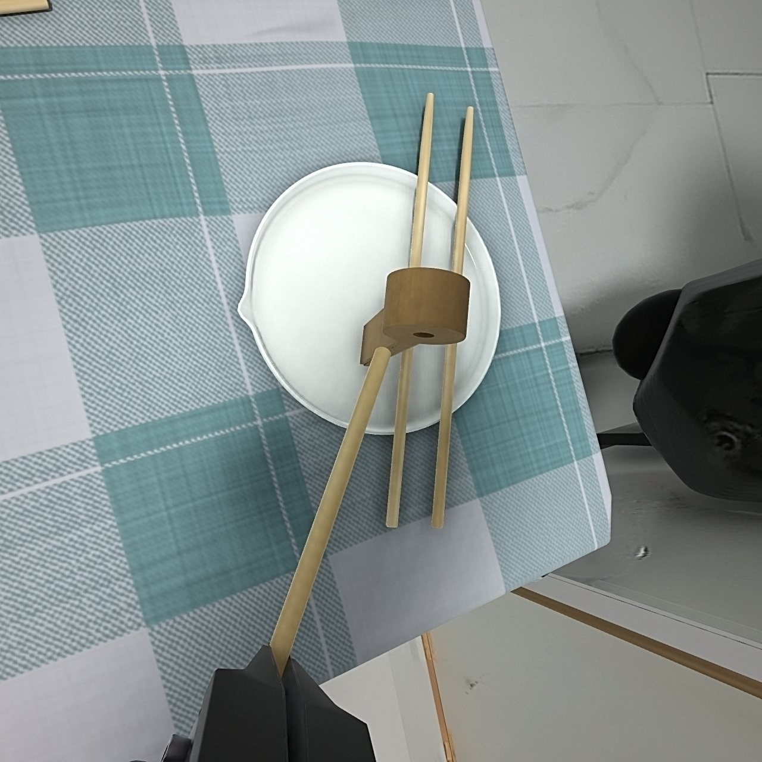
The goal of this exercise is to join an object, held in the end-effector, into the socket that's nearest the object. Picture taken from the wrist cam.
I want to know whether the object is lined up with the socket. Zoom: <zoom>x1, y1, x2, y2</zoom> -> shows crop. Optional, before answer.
<zoom>320, 270, 480, 430</zoom>
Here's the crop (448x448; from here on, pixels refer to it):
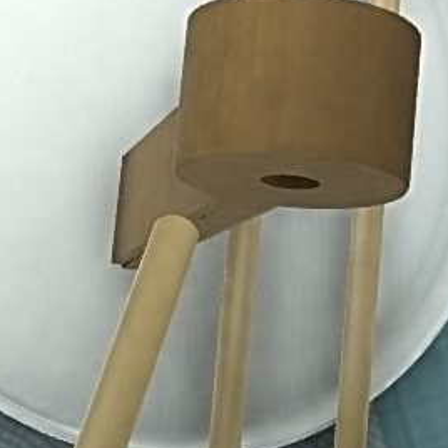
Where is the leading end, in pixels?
[178, 226]
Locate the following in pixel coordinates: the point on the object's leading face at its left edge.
[156, 221]
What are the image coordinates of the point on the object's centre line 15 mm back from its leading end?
[138, 339]
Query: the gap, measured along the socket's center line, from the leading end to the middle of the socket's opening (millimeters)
9 mm
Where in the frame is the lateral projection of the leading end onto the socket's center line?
[283, 258]
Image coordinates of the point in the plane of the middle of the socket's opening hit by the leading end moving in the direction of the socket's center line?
[186, 145]
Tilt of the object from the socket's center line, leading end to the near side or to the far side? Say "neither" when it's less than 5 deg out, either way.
Far side
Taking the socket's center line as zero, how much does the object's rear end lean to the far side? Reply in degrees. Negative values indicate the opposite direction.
-24
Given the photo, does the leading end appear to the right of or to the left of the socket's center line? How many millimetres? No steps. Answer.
Left, 12 mm
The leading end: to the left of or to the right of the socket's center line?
Left
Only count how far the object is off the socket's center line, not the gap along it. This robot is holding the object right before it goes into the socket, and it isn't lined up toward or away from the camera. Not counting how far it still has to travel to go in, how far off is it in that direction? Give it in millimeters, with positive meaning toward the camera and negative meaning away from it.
+13 mm
